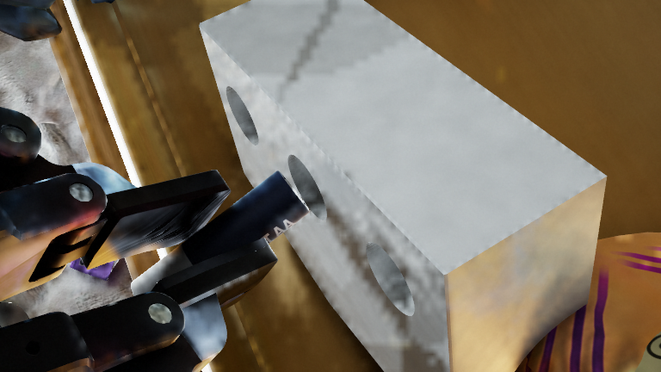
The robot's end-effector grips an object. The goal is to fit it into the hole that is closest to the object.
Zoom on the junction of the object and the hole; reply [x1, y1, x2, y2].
[180, 80, 370, 270]
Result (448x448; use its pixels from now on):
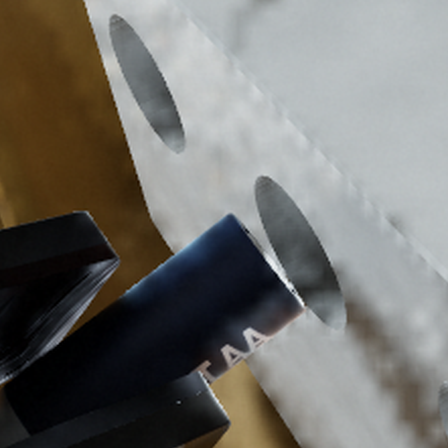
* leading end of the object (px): (271, 259)
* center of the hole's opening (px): (299, 253)
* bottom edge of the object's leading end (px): (309, 308)
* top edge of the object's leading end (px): (233, 209)
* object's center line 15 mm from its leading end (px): (165, 340)
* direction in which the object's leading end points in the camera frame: [0.79, -0.61, 0.00]
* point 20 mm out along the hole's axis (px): (146, 335)
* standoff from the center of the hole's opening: 4 mm
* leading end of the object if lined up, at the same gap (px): (270, 268)
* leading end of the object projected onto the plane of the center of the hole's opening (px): (299, 244)

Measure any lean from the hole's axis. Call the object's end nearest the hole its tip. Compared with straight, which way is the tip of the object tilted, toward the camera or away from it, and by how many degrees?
Toward the camera, 16°

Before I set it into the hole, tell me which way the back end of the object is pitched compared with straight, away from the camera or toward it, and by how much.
Away from the camera by 16°

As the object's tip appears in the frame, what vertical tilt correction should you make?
Tip tilted down

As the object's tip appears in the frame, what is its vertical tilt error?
Tip tilted up
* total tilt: 19°
